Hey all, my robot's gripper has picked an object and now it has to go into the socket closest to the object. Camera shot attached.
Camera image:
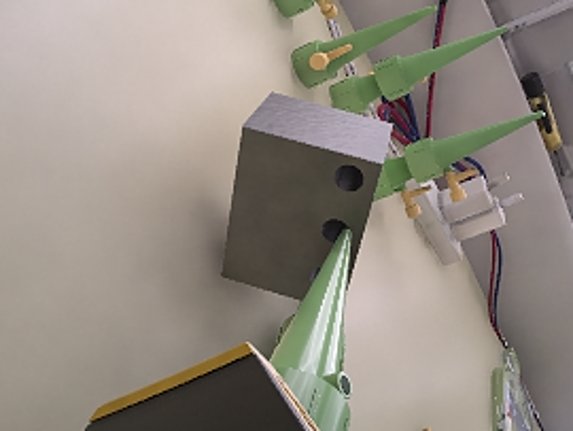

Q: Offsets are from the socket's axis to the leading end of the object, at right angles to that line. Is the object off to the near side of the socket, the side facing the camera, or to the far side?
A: near

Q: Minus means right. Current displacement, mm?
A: -4 mm

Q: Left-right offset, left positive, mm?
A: -4 mm
